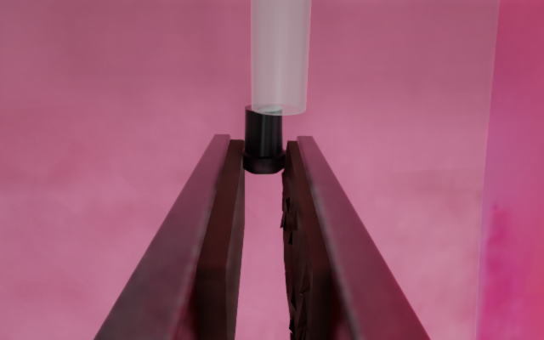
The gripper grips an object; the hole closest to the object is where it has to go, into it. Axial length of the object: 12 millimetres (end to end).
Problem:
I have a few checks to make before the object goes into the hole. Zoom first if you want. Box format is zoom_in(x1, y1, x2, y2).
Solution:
zoom_in(200, 60, 340, 200)
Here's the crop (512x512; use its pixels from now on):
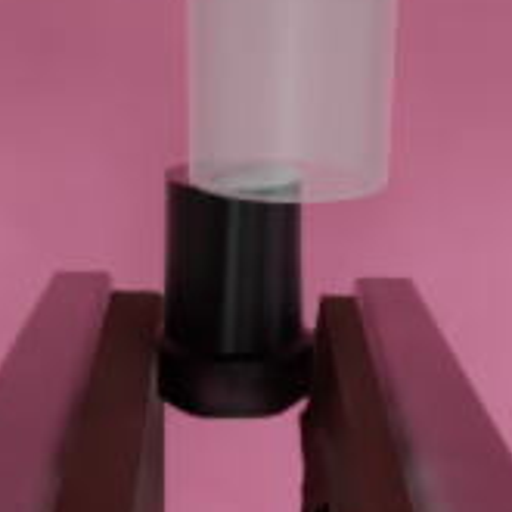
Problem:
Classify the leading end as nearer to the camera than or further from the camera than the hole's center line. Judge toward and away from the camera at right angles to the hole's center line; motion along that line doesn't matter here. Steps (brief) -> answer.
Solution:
Leading end at [233, 173], hole at [287, 179]
Gap along the axis ≈ 0.4 mm
Pushed straight in, it lands at [233, 166]
Its miss has a component of 12.1 px further from the camera
Scale that way ≈ 4.38 px/mm
Offset = 12.1 / 4.38 = 2.8 mm
Answer: Further
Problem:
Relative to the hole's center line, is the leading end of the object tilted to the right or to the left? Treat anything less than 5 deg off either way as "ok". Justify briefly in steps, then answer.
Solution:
Leading end at [233, 173]
10 mm back along its center line: [233, 362]
If it were straight, that would be at [232, 361]
The difference has a component of 0.7 px to the right
At about 18.85 px/mm, that's 0.7 / 18.85 = 0.0 mm
Its rear end leans asin(0.0 / 10) = 0° that way
Answer: ok
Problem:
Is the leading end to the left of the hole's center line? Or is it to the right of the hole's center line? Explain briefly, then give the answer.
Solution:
Leading end at [233, 173], hole at [287, 179]
Gap along the axis ≈ 0.4 mm
Pushed straight in, it lands at [233, 166]
Its miss has a component of 54.7 px to the left
Scale that way ≈ 20.36 px/mm
Offset = 54.7 / 20.36 = 2.7 mm
Answer: Left
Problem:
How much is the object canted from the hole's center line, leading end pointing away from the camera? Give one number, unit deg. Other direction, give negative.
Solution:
0
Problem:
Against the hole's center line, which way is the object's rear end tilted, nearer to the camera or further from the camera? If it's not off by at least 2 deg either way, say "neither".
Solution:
neither
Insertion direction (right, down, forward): [0.01, -0.93, -0.38]
